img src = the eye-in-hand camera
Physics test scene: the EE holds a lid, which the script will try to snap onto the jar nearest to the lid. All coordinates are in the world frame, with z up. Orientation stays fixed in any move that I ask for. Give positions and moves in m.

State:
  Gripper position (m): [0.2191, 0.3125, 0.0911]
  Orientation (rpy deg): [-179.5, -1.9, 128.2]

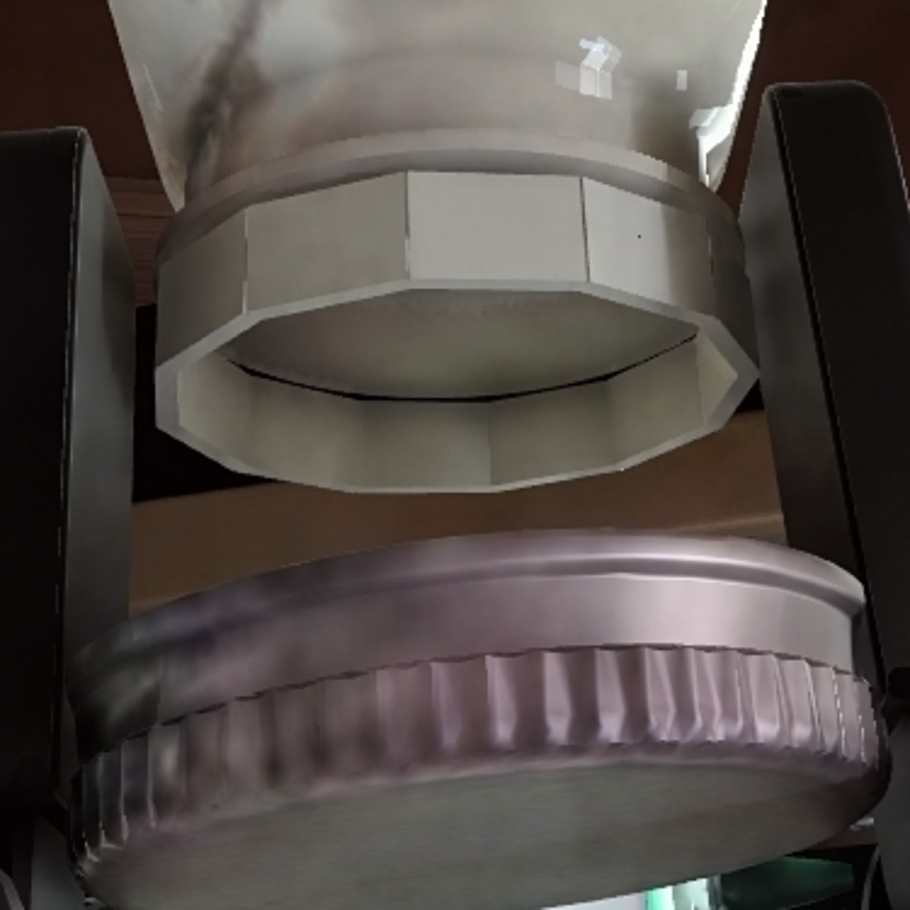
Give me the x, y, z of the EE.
[0.2191, 0.3125, 0.0911]

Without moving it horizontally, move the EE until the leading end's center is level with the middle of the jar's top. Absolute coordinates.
[0.2191, 0.3125, 0.0725]
